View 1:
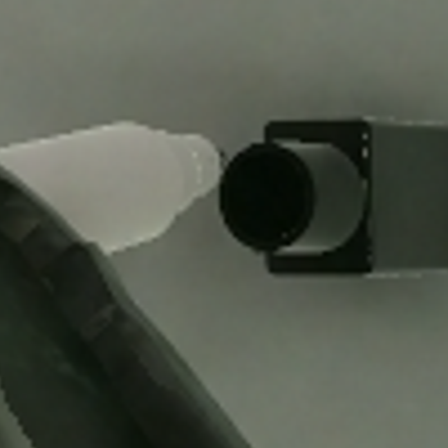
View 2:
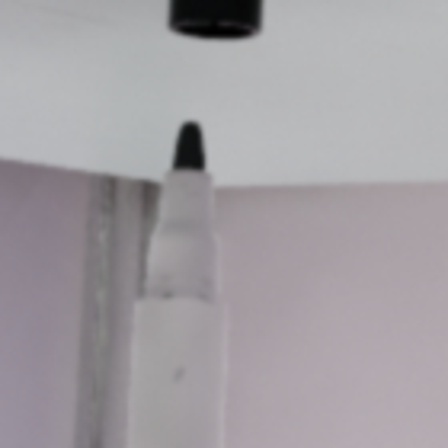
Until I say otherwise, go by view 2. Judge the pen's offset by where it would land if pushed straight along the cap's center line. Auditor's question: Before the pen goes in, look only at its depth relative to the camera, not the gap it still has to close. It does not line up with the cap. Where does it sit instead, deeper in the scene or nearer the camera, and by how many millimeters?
Deeper in the scene, 2 mm
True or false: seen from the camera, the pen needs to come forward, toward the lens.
True
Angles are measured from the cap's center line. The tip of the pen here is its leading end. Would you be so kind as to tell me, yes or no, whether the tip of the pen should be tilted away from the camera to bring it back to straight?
No
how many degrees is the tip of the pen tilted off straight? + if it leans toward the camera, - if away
-8°
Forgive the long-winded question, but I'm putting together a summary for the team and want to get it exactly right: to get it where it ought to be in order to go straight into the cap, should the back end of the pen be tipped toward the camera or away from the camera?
Away
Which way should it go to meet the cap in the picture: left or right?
Right
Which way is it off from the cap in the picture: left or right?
Left
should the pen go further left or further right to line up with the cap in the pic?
further right
